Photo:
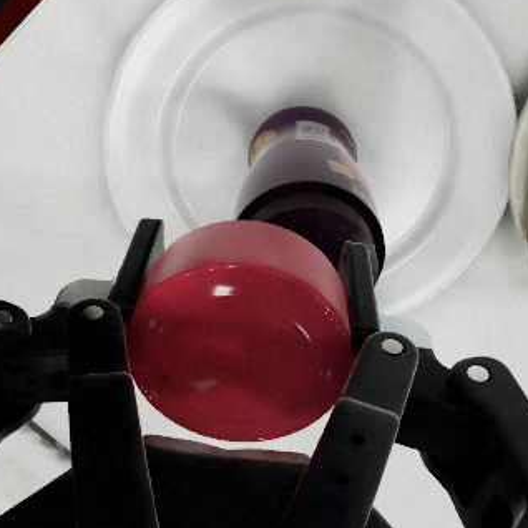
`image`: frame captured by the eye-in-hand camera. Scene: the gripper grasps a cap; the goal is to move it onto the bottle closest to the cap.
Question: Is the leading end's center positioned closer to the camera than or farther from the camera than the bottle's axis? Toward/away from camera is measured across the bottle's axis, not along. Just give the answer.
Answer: Closer
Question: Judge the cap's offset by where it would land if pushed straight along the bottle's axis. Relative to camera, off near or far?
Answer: Near
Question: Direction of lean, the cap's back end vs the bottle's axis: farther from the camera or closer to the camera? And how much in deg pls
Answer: Farther, 0.4°
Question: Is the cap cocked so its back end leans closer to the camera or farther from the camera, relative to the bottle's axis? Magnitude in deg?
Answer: Farther, 0.4°
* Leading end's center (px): (244, 311)
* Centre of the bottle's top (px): (307, 273)
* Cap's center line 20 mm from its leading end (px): (237, 360)
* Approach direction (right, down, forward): [0.07, -0.37, 0.93]
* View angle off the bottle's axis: 29.3°
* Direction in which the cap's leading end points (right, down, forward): [0.07, -0.37, 0.92]
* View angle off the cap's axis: 33.3°
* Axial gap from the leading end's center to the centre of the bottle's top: 31.6 mm
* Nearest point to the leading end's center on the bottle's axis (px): (309, 334)
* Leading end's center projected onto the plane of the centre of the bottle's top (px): (252, 252)
